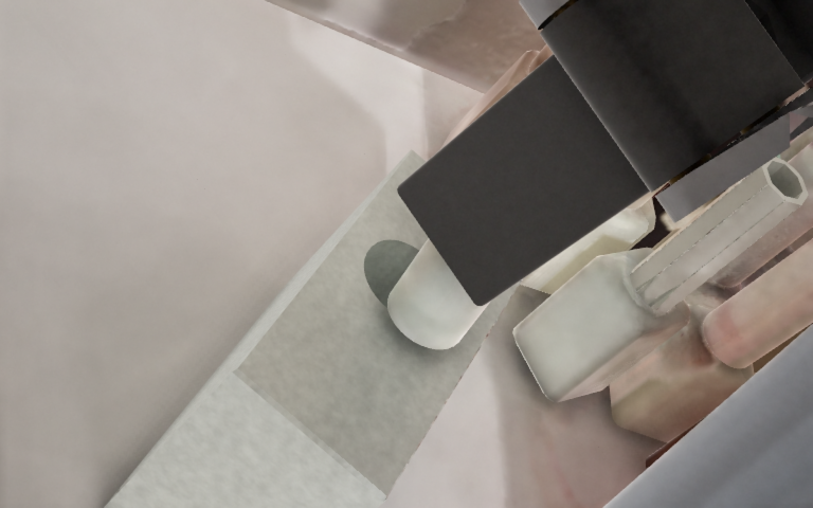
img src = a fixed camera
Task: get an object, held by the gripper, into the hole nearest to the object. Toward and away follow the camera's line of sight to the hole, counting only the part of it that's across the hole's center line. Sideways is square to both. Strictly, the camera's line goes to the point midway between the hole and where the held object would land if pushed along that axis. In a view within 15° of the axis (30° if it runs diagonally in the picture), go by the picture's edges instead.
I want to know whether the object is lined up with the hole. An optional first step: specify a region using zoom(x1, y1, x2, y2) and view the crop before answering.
zoom(230, 220, 510, 500)
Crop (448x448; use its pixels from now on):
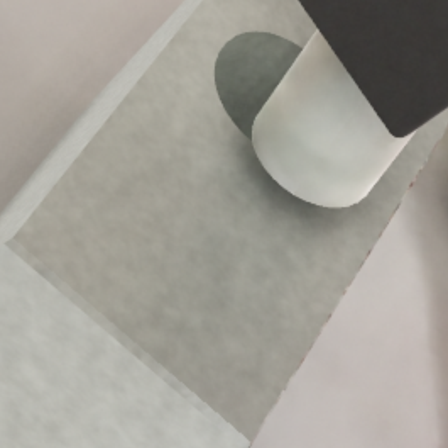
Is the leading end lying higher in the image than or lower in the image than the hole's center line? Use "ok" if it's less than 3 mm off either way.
lower
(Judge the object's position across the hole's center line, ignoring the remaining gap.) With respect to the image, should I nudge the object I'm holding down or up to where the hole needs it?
up
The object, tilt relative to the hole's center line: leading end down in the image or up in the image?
down
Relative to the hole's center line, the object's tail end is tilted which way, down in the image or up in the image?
up
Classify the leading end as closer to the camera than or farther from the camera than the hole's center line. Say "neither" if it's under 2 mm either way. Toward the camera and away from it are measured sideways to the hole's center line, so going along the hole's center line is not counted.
closer
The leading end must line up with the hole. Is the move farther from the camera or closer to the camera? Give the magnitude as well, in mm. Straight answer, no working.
farther, 5.5 mm
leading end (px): [306, 162]
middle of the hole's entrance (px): [280, 95]
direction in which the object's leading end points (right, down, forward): [-0.44, 0.62, 0.65]
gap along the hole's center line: 1.0 mm
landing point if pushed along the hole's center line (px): [301, 166]
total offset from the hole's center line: 9.3 mm
